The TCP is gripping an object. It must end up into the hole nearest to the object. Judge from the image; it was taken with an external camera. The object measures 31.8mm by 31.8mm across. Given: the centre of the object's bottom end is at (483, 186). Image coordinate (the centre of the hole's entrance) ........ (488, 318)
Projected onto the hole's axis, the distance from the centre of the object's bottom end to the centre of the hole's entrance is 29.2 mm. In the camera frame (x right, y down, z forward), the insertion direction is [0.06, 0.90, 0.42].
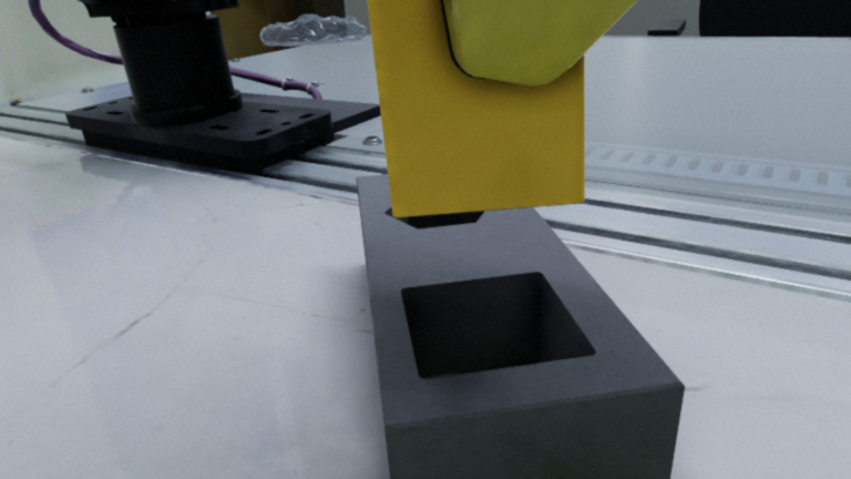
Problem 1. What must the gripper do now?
Swing the object's tail end 2.5° right and 5.0° closer to the camera, pivoting on its lower end. Twist it 10.1° counterclockwise, as seen from its tail end. Then push it straight in.
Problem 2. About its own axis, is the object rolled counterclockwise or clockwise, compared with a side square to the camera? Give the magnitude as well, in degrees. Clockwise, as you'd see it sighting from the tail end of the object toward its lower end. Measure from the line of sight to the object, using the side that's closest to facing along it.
counterclockwise, 2.0°
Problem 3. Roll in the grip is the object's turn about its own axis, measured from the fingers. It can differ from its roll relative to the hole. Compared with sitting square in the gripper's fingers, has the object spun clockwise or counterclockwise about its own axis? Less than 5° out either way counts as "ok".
clockwise
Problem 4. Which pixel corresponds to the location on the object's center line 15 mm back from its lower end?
(477, 105)
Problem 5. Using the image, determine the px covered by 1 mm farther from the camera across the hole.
2.6
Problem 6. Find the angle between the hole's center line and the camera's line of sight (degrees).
57.2°
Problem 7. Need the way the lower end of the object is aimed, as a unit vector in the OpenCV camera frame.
[0.09, 0.94, 0.34]
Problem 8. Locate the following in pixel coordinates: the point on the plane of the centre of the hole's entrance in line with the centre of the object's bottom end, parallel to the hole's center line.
(485, 317)
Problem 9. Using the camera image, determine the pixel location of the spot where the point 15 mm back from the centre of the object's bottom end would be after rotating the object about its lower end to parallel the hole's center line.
(481, 106)
